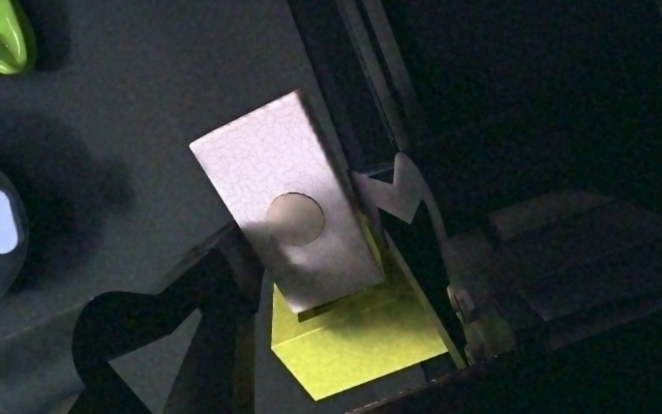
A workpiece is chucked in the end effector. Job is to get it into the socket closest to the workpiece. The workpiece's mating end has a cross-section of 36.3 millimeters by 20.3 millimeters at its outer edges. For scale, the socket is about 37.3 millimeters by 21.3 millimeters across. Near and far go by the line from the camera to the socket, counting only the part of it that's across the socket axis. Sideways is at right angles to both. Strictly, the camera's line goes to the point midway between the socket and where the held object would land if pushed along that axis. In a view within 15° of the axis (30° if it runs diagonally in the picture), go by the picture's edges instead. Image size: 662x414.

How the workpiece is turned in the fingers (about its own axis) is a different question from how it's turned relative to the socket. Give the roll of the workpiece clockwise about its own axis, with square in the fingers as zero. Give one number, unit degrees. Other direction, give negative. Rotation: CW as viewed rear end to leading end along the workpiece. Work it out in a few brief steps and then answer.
Across its leading end, its midline runs from (297, 298) to (382, 266)
Square in the fingers, that would run from (296, 301) to (381, 263)
So it's rolled about 6° clockwise
Answer: +6
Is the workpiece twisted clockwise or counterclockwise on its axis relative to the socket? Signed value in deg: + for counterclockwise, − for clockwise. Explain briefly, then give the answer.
Across its leading end, its midline runs from (297, 298) to (382, 266)
Matched to the socket, that would run from (296, 300) to (382, 264)
So it's rolled about 4° clockwise
Answer: -4
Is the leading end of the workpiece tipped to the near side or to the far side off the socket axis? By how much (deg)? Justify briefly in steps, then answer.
Leading end at (338, 282)
50 mm back along its center line: (277, 169)
If it were straight, that would be at (277, 176)
The difference has a component of 8.3 px to the far side
At about 1.08 px/mm, that's 8.3 / 1.08 = 7.7 mm
Its rear end leans asin(7.7 / 50) = 9° that way, so its leading end points to the near side
Answer: 9 degrees to the near side
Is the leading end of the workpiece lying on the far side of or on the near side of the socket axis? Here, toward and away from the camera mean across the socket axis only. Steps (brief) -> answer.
Leading end at (338, 282), socket at (339, 285)
Gap along the axis ≈ 3.3 mm
Pushed straight in, it lands at (342, 288)
Its miss has a component of 3.9 px to the near side
Scale that way ≈ 1.74 px/mm
Offset = 3.9 / 1.74 = 2.2 mm
Answer: Near side
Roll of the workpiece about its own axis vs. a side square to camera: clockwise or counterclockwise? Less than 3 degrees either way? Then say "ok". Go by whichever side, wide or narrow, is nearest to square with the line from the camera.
Clockwise
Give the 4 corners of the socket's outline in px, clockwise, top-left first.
(296, 284), (377, 251), (390, 286), (298, 323)
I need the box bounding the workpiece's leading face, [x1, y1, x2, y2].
[294, 252, 386, 316]
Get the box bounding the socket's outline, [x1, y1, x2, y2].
[296, 251, 390, 323]
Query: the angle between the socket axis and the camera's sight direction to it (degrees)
48
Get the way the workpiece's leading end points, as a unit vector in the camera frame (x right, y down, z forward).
[0.42, 0.84, 0.35]
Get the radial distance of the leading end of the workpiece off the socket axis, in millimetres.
2.2
